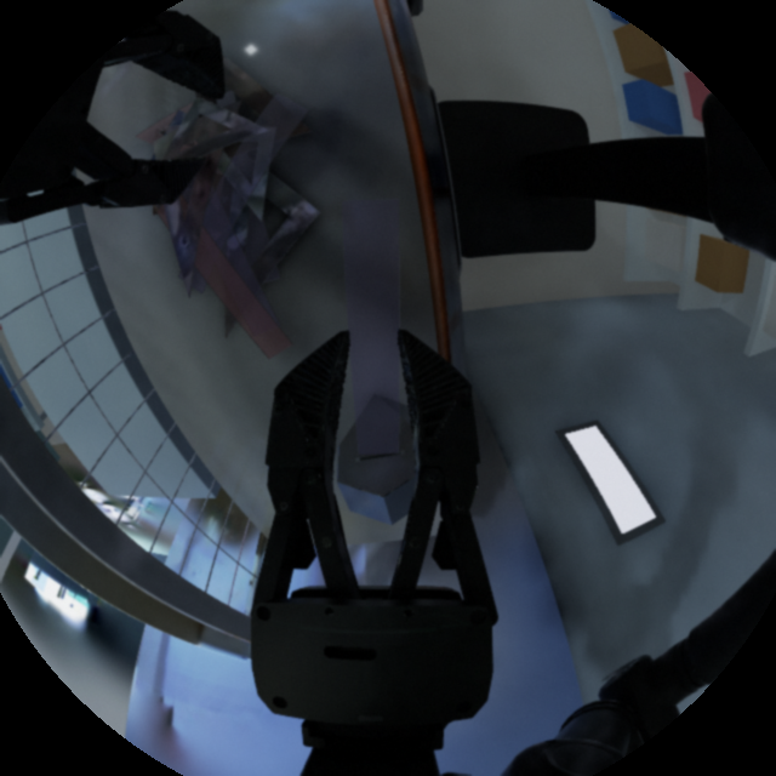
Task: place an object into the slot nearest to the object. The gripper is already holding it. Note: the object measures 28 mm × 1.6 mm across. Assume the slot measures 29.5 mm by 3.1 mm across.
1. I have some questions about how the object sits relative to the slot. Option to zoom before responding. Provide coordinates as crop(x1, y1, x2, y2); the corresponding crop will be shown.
crop(260, 340, 440, 520)
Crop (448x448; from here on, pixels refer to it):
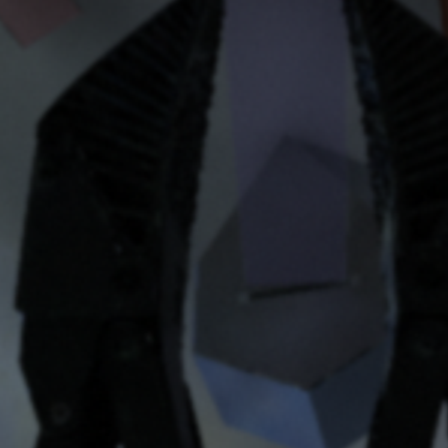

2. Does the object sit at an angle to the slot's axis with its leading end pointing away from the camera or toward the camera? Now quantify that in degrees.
2° toward

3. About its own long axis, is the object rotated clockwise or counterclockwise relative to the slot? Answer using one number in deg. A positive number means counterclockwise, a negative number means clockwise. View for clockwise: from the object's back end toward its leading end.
-1

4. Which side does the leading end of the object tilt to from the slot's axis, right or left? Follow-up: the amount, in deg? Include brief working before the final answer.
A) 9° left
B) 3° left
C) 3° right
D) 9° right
Leading end at [295, 284]
50 mm back along its center line: [289, 133]
If it were straight, that would be at [260, 143]
The difference has a component of 31.4 px right
At about 4.11 px/mm, that's 31.4 / 4.11 = 7.6 mm
Its back end leans asin(7.6 / 50) = 9° that way, so its leading end points left
Answer: A

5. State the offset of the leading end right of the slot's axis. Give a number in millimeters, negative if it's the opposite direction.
-0.4

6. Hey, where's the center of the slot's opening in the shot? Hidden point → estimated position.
[298, 289]

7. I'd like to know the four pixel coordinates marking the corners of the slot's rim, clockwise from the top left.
[248, 293], [349, 276], [350, 284], [248, 301]

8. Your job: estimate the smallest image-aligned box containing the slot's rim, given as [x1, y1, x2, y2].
[248, 276, 350, 301]

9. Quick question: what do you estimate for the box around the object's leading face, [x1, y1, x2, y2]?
[246, 279, 345, 288]

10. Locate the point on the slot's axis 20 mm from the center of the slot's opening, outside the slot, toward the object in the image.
[285, 239]

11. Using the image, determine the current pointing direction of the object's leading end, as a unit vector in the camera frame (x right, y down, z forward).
[0.01, 0.86, 0.50]

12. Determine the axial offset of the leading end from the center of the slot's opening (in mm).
2.6

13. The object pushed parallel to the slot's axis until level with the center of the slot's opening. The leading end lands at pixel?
[297, 290]
